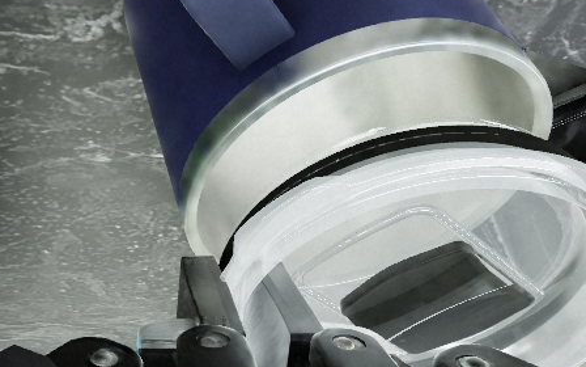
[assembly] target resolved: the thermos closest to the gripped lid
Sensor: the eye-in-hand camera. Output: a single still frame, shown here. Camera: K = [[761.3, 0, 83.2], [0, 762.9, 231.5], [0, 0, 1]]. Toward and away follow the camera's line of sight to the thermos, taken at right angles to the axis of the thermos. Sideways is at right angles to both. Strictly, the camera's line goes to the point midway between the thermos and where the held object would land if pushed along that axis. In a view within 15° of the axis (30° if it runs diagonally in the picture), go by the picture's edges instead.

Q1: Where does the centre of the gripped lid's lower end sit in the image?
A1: [391, 250]
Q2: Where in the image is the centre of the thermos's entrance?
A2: [363, 190]
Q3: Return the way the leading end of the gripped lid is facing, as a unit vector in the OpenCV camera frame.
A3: [0.00, -0.71, 0.71]
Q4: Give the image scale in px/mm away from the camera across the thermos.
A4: 2.3
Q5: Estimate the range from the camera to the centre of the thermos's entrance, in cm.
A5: 20.0 cm
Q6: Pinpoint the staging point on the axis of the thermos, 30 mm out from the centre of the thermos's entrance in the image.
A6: [412, 290]
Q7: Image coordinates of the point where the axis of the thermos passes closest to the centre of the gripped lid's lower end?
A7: [392, 249]
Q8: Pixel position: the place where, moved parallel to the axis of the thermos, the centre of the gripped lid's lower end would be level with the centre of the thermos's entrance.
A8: [362, 191]
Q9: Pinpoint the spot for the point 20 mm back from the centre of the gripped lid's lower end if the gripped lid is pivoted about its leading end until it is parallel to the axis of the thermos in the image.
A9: [426, 324]
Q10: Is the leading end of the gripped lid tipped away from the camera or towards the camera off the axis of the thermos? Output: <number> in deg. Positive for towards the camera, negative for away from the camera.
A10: -9.6
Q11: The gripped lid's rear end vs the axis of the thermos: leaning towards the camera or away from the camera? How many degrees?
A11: towards, 9.6°
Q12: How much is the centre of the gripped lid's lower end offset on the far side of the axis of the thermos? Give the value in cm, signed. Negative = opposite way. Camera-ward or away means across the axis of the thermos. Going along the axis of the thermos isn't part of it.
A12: 0.0
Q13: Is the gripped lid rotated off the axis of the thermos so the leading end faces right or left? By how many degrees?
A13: right, 3.4°
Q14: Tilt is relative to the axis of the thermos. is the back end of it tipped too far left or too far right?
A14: left
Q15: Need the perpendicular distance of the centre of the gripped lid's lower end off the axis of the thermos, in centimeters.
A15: 0.1 cm
